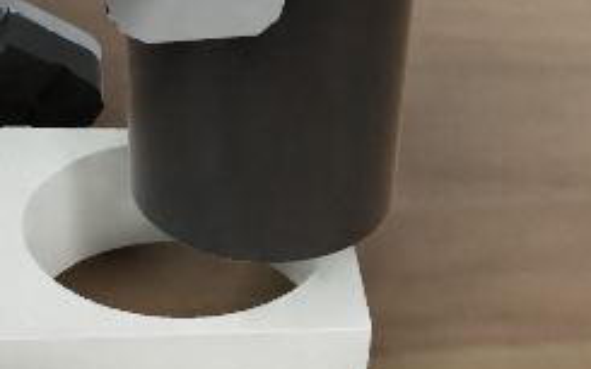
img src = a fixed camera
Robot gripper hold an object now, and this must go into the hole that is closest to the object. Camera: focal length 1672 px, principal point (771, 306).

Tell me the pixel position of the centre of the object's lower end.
(264, 185)
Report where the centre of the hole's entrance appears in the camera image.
(179, 224)
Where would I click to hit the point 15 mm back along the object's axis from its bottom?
(268, 96)
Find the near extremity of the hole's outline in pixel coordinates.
(172, 317)
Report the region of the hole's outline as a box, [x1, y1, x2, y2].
[21, 142, 327, 317]
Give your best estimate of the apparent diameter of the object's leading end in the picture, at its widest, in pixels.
265
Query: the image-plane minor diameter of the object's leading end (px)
151
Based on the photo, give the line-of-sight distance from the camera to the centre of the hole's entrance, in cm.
25.3 cm
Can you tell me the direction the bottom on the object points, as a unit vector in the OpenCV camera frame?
[-0.22, 0.76, 0.61]
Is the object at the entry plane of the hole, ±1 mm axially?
No
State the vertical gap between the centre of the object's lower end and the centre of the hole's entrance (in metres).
0.008
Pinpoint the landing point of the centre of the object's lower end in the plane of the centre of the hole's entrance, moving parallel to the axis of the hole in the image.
(261, 227)
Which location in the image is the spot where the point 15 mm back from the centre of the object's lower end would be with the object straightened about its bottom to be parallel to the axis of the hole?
(270, 96)
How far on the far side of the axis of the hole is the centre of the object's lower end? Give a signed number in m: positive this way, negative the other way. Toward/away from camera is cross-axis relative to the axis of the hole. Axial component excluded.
0.000
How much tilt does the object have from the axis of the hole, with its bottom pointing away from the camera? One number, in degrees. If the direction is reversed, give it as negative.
1
